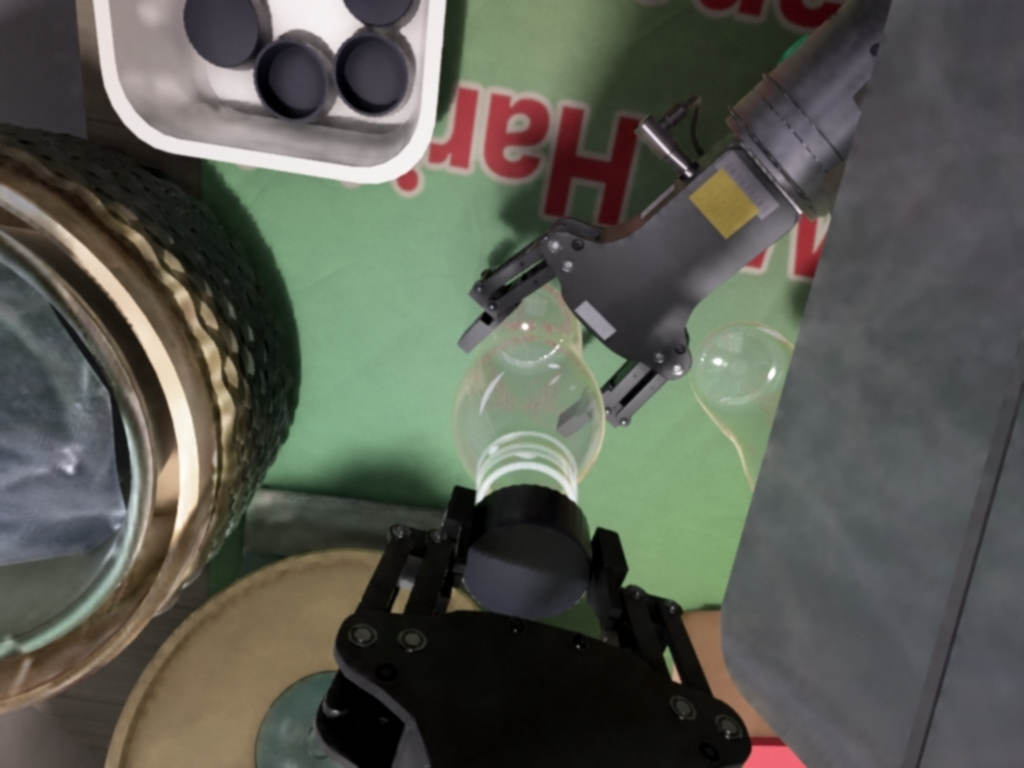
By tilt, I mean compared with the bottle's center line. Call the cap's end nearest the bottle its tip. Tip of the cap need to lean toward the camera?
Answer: No
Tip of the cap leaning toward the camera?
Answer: Yes
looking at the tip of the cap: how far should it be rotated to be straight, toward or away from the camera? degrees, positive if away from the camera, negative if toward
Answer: +5°
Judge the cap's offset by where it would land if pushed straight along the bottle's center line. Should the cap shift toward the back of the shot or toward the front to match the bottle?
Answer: Toward the front
